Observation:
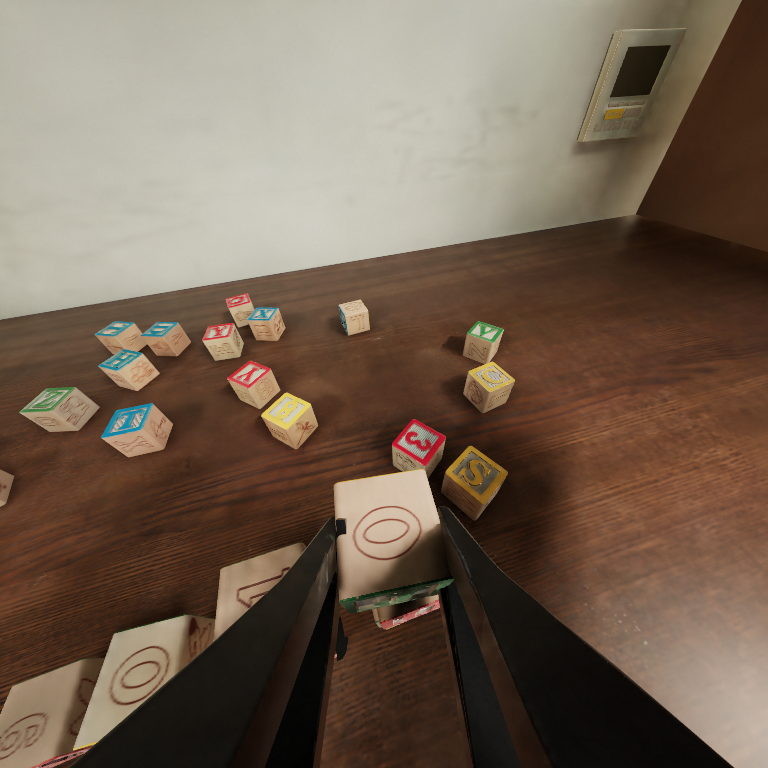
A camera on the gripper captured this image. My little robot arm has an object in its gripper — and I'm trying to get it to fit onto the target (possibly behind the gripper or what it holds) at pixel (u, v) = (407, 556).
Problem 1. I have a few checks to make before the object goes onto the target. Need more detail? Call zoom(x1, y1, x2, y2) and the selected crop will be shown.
zoom(290, 500, 520, 730)
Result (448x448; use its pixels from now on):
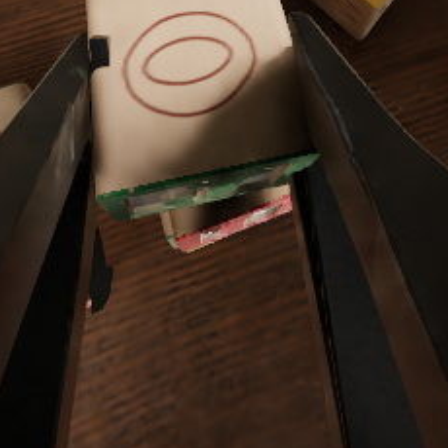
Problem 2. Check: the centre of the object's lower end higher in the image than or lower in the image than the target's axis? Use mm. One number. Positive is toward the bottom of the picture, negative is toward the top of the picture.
-1.0
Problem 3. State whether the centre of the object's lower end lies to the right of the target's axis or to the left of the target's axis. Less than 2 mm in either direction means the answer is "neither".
left
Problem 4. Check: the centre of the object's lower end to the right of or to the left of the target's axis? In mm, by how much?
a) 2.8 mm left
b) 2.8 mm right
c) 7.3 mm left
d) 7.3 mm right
c
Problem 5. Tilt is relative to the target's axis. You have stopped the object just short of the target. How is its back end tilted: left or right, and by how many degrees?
Right, 3.0°
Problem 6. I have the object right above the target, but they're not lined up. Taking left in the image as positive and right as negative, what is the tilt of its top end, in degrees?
-3.0°
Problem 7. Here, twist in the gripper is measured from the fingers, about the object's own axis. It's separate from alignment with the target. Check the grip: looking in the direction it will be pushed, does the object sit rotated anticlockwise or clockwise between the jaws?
It sits rotated anticlockwise between the jaws.
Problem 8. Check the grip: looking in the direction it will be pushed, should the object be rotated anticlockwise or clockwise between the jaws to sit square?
It should be rotated clockwise between the jaws.
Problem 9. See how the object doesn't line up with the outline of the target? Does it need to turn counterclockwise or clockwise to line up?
counterclockwise
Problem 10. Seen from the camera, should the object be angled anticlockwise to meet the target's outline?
Yes
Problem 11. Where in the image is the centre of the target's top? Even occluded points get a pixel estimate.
(229, 110)
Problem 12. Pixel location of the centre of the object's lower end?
(189, 100)
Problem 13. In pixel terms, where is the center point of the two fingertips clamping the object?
(192, 59)
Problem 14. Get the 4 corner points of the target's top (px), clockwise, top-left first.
(135, 52), (270, 8), (339, 179), (175, 242)
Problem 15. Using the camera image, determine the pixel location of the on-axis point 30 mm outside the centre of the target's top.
(232, 58)
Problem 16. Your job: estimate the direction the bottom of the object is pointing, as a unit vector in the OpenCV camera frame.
[-0.01, 0.69, 0.72]
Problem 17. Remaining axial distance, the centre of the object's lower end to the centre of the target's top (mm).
Unclear from nearly end-on: roughly 0 to 9 mm. A look from the side would settle it.
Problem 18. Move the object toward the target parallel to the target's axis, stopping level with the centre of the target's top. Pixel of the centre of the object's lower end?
(189, 105)
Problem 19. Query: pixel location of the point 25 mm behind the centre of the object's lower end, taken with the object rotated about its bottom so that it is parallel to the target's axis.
(183, 56)
